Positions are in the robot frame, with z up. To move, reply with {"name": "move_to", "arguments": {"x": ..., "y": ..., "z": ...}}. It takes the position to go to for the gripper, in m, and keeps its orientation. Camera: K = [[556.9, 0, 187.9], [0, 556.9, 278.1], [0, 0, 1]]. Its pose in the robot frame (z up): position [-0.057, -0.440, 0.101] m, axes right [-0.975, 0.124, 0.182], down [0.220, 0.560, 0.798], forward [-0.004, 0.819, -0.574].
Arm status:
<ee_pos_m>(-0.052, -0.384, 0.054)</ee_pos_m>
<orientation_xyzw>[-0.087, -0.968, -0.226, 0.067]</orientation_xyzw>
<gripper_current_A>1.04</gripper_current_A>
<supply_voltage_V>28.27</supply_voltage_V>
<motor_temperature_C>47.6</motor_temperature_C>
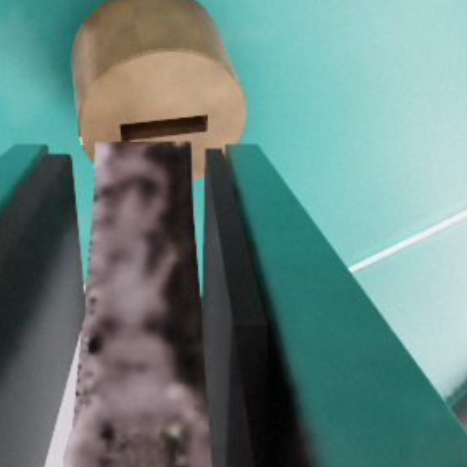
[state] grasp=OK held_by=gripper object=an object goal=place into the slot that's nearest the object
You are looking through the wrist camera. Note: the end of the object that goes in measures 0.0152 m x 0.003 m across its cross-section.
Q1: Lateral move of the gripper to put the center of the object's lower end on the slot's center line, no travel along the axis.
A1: {"name": "move_to", "arguments": {"x": -0.056, "y": -0.374, "z": 0.054}}
